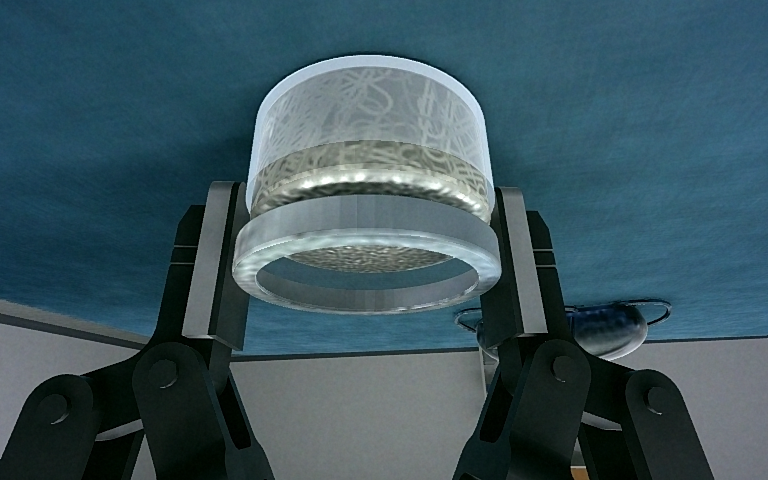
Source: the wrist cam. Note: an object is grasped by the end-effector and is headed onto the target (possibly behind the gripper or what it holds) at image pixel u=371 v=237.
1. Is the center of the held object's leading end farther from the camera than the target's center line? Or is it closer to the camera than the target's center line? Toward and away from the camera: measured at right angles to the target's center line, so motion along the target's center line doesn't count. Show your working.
Leading end at (368, 255), target at (371, 237)
Gap along the axis ≈ 2.9 mm
Pushed straight on, it lands at (368, 245)
Its miss has a component of 8.3 px farther from the camera
Scale that way ≈ 1.61 px/mm
Offset = 8.3 / 1.61 = 5.2 mm
Answer: farther
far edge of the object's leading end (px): (368, 291)
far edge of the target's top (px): (371, 274)
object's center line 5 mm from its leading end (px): (368, 275)
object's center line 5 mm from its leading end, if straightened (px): (368, 275)
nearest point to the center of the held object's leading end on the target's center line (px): (371, 248)
